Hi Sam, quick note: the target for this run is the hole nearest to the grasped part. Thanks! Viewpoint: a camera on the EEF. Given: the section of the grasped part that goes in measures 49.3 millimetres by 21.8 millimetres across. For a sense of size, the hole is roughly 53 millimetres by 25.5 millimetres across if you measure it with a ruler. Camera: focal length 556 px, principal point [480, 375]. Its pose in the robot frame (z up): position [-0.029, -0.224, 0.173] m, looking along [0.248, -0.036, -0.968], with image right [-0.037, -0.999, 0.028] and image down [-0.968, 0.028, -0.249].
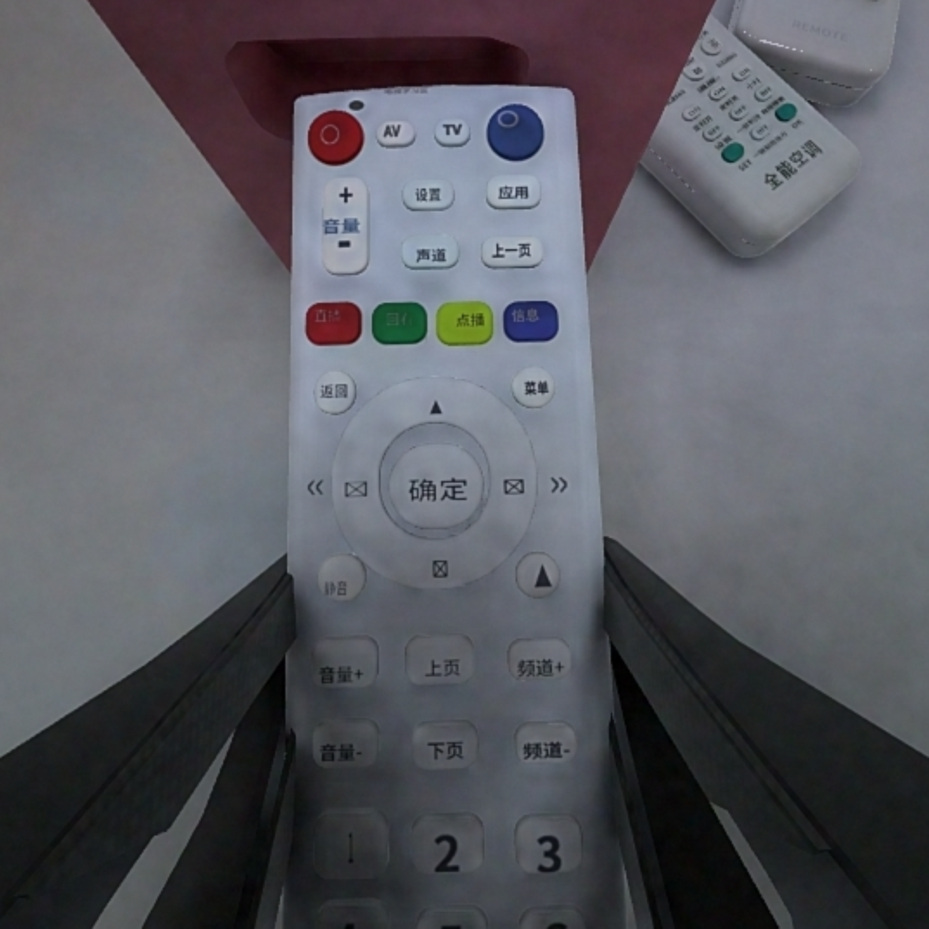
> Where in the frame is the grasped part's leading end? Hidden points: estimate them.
[436, 109]

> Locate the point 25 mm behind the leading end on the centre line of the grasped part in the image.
[439, 237]

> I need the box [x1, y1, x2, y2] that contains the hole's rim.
[226, 36, 528, 141]

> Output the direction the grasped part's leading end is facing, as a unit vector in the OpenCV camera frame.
[-0.03, -0.99, 0.14]

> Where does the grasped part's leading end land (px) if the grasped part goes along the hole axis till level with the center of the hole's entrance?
[435, 95]

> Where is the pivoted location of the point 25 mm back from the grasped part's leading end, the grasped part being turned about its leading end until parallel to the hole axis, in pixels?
[438, 230]

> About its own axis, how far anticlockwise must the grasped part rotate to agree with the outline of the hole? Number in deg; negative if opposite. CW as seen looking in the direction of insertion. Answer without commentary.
-1

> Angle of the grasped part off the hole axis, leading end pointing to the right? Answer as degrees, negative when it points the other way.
-1

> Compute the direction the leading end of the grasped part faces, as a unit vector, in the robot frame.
[0.99, 0.00, 0.11]

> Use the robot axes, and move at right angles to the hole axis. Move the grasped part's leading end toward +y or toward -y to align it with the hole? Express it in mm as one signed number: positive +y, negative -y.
10

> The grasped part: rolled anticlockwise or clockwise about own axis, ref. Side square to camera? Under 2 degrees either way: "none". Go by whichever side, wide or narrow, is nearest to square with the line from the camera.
Anticlockwise

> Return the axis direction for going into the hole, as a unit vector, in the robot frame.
[1.00, 0.00, 0.00]

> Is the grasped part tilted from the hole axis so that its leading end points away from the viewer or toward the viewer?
Toward

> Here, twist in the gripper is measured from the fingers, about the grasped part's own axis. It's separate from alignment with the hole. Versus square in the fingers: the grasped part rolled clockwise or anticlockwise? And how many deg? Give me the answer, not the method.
2 degrees anticlockwise

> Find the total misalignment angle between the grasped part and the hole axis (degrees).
6
